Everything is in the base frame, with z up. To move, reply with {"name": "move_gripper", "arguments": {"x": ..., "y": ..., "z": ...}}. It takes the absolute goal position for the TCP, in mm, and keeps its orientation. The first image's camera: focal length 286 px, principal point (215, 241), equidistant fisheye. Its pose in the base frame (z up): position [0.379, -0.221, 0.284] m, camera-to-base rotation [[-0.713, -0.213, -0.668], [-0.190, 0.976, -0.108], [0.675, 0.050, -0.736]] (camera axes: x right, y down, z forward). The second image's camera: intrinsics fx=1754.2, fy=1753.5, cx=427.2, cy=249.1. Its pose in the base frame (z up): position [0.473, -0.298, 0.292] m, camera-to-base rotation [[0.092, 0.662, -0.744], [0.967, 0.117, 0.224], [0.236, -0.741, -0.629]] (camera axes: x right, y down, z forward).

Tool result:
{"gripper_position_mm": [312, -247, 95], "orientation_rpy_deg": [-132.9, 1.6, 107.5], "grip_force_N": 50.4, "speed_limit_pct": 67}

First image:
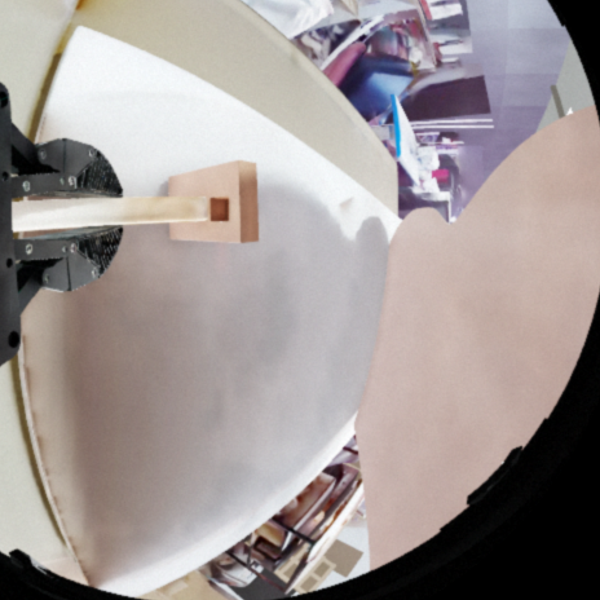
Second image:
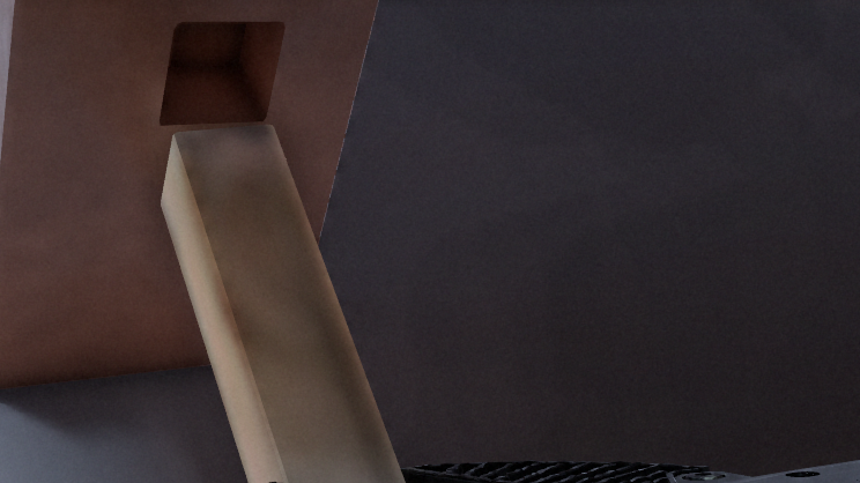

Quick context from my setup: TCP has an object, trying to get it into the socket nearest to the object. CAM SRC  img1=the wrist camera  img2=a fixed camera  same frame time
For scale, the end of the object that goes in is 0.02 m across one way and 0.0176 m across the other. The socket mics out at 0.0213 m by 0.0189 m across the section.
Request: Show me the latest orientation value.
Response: [-132.9, 1.6, 107.5]
